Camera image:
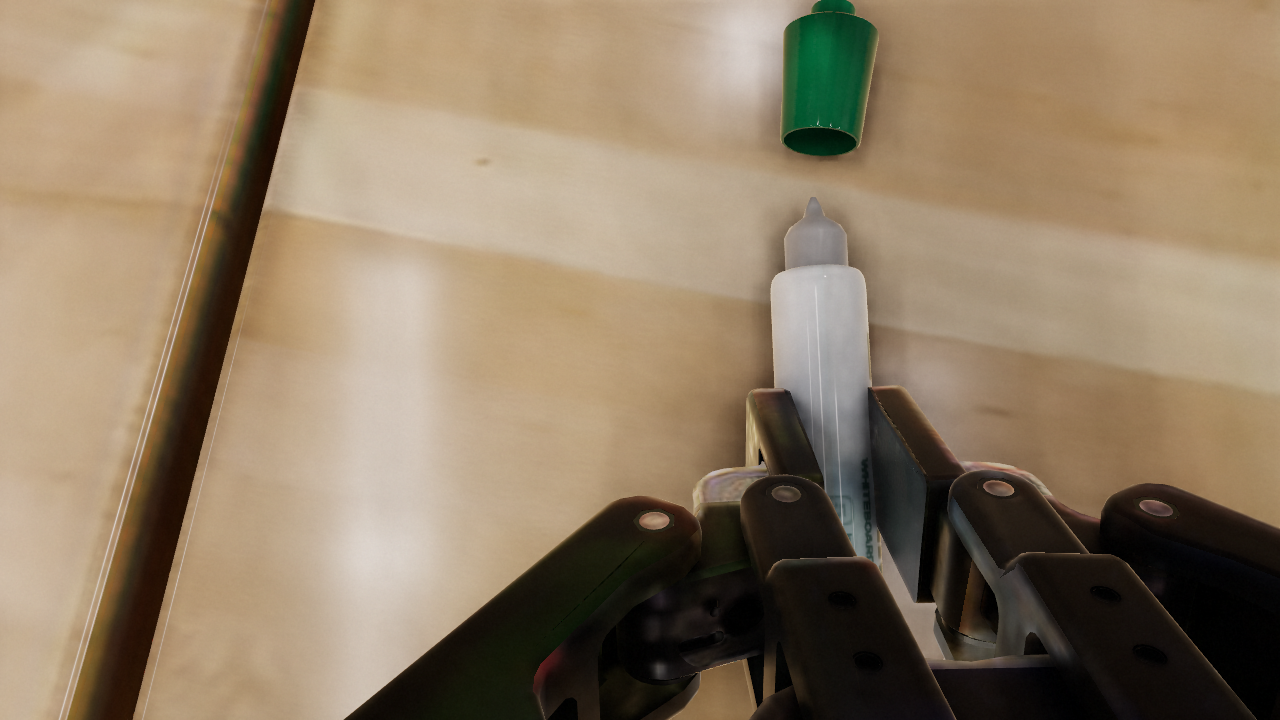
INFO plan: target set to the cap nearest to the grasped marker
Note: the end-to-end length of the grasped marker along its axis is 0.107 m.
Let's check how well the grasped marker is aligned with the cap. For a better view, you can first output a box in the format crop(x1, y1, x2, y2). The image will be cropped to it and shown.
crop(600, 60, 970, 430)
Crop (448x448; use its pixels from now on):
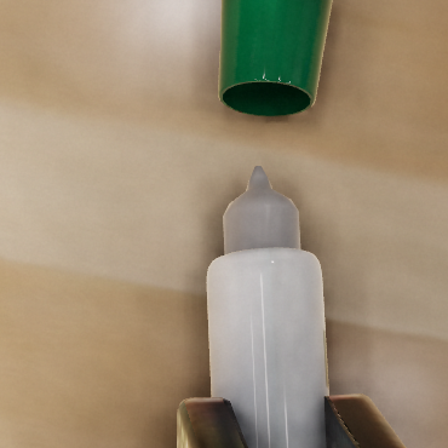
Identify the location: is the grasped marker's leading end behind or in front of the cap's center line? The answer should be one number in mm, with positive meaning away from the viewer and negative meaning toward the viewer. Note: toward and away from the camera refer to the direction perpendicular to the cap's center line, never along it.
1.7
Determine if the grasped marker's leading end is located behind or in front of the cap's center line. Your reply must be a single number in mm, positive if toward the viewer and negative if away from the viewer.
-1.7
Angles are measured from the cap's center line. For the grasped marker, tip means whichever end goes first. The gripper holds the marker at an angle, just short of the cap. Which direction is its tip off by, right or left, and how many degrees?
Left, 8 degrees
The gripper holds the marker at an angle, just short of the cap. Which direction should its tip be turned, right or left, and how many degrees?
Right, 8 degrees
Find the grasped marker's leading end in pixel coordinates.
[258, 166]
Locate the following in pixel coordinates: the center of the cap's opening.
[266, 99]
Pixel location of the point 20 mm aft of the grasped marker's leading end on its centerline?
[264, 290]
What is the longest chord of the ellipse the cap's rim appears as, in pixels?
88
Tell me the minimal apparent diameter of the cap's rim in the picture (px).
34
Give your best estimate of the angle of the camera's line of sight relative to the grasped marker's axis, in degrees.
72
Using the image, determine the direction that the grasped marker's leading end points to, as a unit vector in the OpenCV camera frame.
[-0.02, -0.99, 0.15]
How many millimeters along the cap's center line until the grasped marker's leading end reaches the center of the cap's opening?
10.5 mm
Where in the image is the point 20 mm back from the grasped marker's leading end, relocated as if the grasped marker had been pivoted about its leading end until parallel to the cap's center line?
[245, 290]
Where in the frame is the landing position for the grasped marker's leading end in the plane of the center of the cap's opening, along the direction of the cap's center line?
[264, 103]
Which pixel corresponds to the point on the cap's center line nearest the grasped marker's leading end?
[259, 163]
